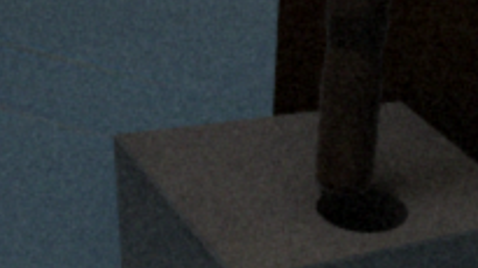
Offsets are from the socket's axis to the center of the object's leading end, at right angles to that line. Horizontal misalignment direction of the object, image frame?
left
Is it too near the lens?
No
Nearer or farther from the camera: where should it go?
nearer
